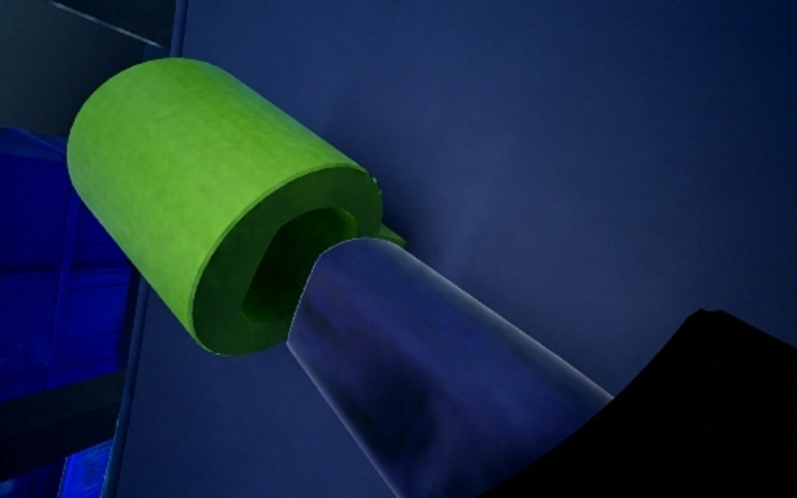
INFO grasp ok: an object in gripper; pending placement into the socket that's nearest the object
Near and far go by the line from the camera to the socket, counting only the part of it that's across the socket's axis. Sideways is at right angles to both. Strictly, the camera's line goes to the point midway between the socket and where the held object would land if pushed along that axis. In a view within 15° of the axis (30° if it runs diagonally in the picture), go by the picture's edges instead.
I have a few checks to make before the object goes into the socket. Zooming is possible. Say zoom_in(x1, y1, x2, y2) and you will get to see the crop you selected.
zoom_in(190, 128, 560, 498)
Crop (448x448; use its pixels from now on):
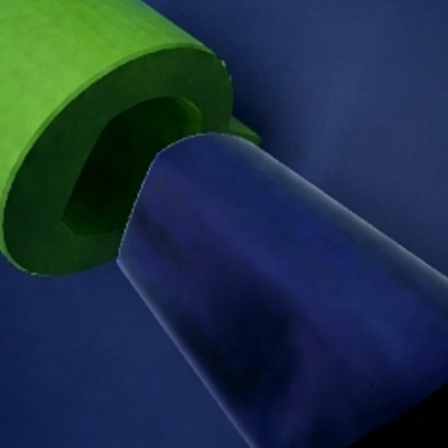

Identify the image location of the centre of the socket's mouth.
(137, 169)

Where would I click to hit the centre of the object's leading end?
(193, 208)

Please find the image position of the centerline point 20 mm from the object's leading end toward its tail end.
(258, 271)

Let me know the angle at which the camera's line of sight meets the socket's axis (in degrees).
59

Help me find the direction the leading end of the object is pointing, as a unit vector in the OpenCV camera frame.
[-0.61, -0.43, 0.66]

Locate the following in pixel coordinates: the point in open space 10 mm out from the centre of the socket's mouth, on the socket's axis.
(170, 199)

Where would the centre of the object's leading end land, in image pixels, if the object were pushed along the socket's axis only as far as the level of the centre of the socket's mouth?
(146, 165)

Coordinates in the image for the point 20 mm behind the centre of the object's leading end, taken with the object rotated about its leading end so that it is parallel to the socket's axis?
(271, 279)

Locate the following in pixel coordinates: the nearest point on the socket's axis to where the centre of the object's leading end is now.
(185, 212)

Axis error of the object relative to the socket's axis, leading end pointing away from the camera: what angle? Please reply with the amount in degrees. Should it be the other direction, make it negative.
19

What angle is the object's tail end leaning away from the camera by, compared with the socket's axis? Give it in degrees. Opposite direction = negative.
-19

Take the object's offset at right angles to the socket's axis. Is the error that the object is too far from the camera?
Yes

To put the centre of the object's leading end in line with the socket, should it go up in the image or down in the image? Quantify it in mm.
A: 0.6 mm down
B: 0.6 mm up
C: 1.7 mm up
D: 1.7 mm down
D

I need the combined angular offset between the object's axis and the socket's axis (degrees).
19
